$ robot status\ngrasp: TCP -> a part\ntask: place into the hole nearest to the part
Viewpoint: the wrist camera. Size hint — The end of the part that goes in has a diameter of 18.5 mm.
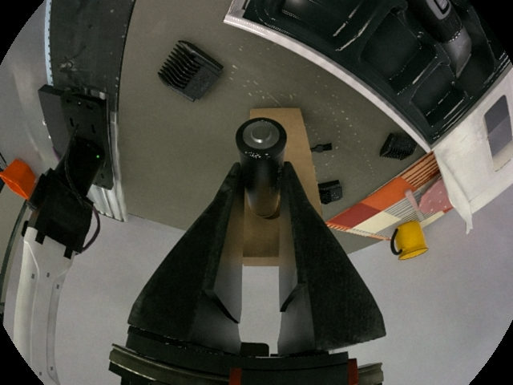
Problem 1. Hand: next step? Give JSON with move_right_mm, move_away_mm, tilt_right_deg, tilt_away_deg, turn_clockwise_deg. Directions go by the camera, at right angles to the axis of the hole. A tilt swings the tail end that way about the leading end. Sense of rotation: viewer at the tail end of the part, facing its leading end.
{"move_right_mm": 4.3, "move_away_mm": -0.3, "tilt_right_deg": -1, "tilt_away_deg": 10, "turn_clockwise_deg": 0}
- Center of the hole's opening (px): (270, 205)
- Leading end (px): (263, 203)
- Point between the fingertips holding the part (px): (262, 185)
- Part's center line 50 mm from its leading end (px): (261, 161)
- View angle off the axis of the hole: 30°
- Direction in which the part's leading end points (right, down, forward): [0.04, 0.40, 0.91]
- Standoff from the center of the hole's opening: 2.3 mm
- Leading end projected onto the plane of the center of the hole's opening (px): (263, 205)
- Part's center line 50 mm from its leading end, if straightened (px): (258, 145)
